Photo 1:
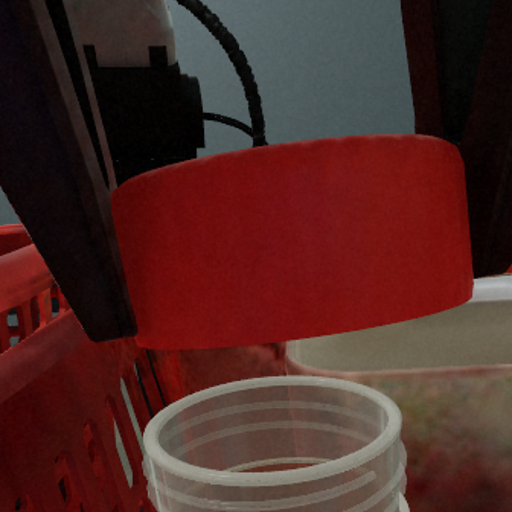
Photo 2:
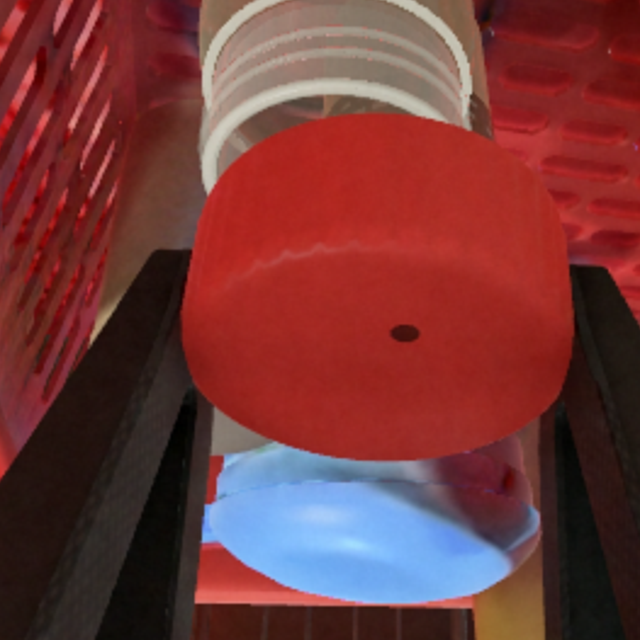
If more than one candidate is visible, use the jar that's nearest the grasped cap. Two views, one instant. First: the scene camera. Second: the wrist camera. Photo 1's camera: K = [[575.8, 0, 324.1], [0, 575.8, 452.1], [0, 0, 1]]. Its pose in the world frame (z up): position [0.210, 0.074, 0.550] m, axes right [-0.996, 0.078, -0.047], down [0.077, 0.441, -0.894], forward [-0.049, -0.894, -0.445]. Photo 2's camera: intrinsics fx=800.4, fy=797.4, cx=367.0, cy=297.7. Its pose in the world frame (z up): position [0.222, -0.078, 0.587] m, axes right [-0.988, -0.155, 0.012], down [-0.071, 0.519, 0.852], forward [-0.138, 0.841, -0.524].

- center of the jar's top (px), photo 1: x=273, y=415
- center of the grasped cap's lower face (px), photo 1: x=303, y=314
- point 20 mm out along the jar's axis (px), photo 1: x=258, y=261
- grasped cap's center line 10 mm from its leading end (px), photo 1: x=292, y=232
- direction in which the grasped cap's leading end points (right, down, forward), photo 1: [0.13, 0.93, 0.34]
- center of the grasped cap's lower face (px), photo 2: x=380, y=257
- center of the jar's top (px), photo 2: x=336, y=184
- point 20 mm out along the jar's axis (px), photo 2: x=334, y=318
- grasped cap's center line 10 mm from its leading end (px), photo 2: x=377, y=324
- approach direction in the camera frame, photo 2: [-0.01, -0.85, 0.52]
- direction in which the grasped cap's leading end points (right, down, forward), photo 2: [0.04, -0.78, 0.63]
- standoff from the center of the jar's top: 12.7 mm
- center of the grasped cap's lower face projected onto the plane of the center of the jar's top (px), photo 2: x=378, y=175
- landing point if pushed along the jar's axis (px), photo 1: x=309, y=405
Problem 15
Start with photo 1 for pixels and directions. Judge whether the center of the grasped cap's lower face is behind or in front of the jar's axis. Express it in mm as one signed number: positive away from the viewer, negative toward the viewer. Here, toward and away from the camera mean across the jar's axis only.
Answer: 2.7
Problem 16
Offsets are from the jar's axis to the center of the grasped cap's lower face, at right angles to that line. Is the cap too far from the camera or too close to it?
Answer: Too far from the camera, by 2.7 mm.
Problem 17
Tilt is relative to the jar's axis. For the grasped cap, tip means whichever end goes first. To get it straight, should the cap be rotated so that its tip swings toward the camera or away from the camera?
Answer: Away from the camera
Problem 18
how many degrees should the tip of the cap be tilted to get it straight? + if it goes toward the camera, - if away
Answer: -7°
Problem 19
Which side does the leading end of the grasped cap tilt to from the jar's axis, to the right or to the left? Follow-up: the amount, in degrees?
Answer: 4° right
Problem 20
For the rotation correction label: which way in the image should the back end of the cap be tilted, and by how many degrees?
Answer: Right, 4°
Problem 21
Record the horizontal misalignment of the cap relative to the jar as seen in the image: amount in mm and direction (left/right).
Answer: 5.0 mm right
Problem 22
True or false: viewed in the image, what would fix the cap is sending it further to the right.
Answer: False
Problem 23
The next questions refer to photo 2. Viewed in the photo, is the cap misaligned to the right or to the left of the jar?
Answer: Right
